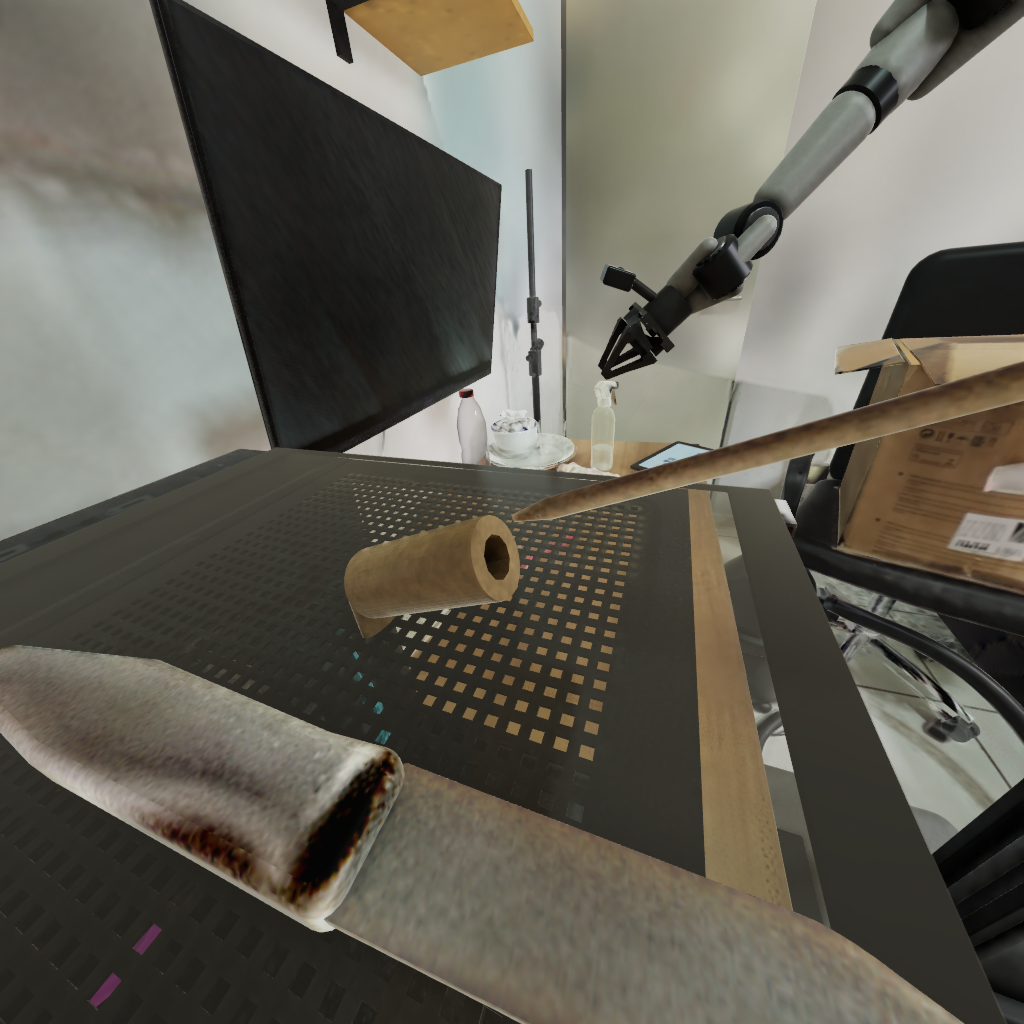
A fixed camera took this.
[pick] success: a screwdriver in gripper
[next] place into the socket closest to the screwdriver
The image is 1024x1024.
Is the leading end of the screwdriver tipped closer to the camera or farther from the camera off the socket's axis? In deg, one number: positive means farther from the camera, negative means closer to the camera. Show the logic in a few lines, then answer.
Leading end at (514, 517)
50 mm back along its center line: (831, 434)
If it were straight, that would be at (830, 435)
The difference has a component of 1.5 px closer to the camera
At about 2.09 px/mm, that's 1.5 / 2.09 = 0.7 mm
Its rear end leans asin(0.7 / 50) = 1° that way, so its leading end points farther from the camera
=> 1

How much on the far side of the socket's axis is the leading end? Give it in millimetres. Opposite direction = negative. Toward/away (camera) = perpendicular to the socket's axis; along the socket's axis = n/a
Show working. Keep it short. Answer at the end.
Leading end at (514, 517), socket at (497, 556)
Gap along the axis ≈ 8.5 mm
Pushed straight in, it lands at (479, 526)
Its miss has a component of 10.8 px closer to the camera
Scale that way ≈ 2.61 px/mm
Offset = 10.8 / 2.61 = 4.1 mm
=> -4.1

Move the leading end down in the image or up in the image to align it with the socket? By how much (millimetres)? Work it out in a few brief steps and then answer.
Leading end at (514, 517), socket at (497, 556)
Gap along the axis ≈ 8.5 mm
Pushed straight in, it lands at (479, 526)
Its miss has a component of 33.4 px up in the image
Scale that way ≈ 4.69 px/mm
Offset = 33.4 / 4.69 = 7.1 mm
=> down, 7.1 mm

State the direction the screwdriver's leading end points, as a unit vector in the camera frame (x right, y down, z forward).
[-0.84, 0.23, 0.50]

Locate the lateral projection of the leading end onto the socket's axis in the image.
(531, 550)

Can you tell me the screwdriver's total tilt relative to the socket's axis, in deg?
1 degree
